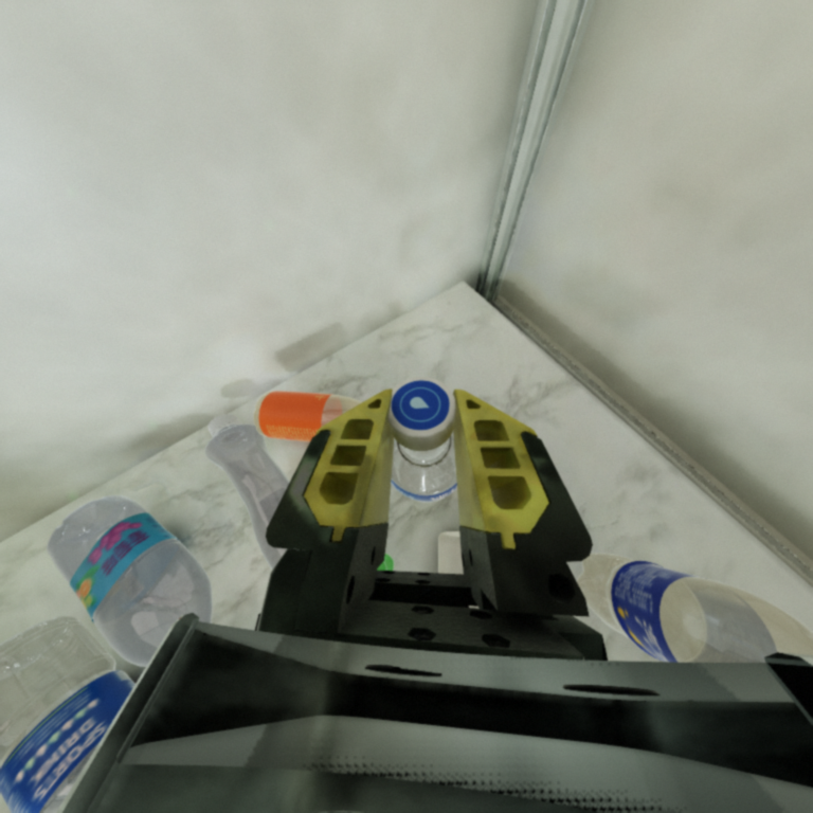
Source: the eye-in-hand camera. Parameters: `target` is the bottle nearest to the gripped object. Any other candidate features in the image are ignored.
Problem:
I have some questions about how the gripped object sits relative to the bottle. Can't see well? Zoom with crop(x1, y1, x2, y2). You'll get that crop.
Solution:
crop(350, 350, 460, 460)
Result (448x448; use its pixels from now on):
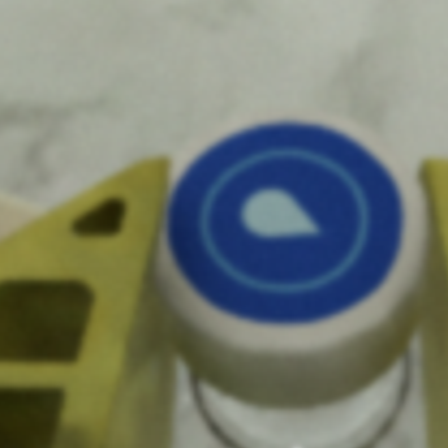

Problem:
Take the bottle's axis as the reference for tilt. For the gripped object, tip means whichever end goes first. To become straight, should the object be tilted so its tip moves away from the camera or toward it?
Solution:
It should be tilted so its tip moves away from the camera.

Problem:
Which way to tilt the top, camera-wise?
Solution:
Toward the camera.

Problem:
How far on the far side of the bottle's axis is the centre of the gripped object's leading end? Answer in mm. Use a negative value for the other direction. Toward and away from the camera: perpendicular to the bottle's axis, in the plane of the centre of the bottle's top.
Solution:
+2.7

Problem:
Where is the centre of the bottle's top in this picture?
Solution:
(296, 331)

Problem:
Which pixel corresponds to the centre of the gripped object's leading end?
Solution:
(289, 285)

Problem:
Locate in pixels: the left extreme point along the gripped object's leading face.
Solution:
(158, 295)

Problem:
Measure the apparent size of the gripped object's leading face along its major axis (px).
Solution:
265 px

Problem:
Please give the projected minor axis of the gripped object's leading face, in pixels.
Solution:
235 px

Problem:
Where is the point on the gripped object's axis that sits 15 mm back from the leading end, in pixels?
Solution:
(283, 218)

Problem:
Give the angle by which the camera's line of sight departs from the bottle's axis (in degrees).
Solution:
17°

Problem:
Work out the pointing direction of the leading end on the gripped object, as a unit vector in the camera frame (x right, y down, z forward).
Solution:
[0.09, 0.51, 0.86]

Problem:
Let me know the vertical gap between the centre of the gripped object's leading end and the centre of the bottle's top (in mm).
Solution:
10.1 mm

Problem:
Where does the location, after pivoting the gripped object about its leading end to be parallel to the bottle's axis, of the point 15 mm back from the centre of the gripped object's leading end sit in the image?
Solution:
(284, 236)

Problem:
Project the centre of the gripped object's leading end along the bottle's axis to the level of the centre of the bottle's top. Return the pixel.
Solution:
(291, 311)
